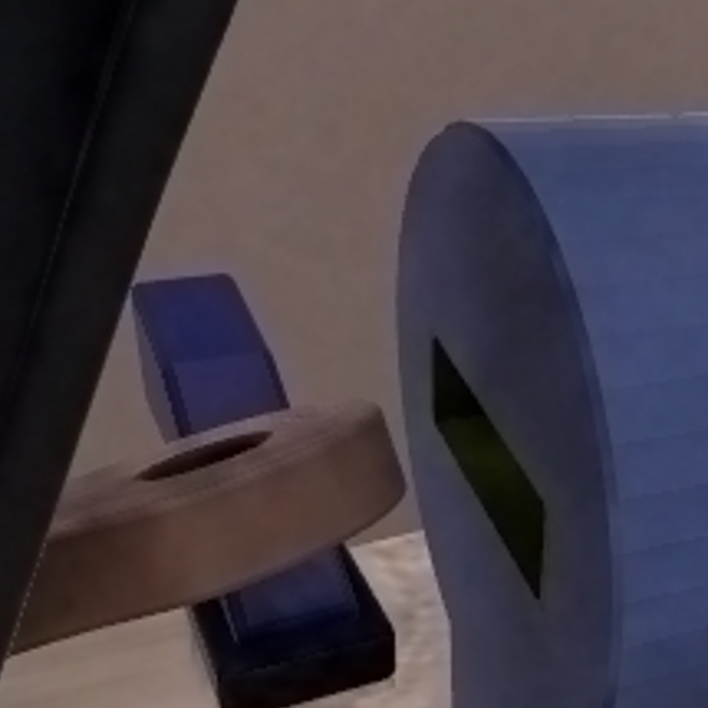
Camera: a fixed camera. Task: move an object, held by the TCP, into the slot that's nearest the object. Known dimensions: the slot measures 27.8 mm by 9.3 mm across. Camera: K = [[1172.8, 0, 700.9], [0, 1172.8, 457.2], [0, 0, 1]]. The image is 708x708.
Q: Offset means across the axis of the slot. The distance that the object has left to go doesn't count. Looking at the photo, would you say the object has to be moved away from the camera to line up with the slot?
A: Yes
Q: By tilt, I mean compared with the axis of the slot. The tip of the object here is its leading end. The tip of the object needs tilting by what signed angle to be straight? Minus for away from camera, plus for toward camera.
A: -7°
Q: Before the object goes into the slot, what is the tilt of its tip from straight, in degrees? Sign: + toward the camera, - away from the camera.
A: +7°
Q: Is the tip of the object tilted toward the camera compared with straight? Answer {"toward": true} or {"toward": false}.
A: {"toward": true}
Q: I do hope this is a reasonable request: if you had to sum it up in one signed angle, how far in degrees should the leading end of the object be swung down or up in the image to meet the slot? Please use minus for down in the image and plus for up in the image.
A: -10°
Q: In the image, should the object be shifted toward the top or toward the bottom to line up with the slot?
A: Toward the bottom
